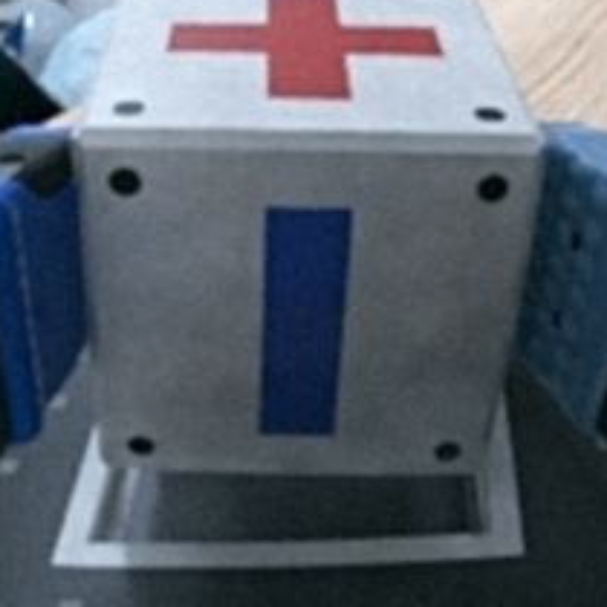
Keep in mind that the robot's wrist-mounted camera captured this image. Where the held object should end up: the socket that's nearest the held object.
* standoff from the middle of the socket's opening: 6 mm
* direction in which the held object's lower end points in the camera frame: [0.03, 0.86, 0.50]
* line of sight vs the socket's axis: 49°
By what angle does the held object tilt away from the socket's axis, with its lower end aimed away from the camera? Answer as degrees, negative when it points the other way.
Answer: 2
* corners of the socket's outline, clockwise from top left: (153, 311), (462, 291), (487, 531), (88, 542)
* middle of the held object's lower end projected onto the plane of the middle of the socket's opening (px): (296, 388)
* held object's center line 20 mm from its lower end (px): (297, 238)
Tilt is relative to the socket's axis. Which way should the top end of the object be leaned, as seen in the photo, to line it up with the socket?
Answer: Left
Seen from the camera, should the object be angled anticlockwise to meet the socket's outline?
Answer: No
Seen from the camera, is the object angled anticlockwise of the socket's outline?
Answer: Yes
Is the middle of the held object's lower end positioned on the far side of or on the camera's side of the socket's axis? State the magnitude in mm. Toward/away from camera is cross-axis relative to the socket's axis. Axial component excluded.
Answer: far side, 4 mm
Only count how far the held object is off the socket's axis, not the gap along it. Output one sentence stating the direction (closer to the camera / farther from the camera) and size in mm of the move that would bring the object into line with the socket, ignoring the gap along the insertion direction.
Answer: Move it 4 mm closer to the camera.
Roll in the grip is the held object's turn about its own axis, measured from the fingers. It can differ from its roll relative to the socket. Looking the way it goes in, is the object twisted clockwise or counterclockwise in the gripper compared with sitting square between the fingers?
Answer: It's twisted clockwise in the gripper.
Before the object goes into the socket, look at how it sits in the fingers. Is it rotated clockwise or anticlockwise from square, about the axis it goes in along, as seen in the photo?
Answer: It's rotated clockwise from square.
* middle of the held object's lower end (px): (291, 356)
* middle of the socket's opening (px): (296, 407)
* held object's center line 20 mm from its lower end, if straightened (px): (273, 237)
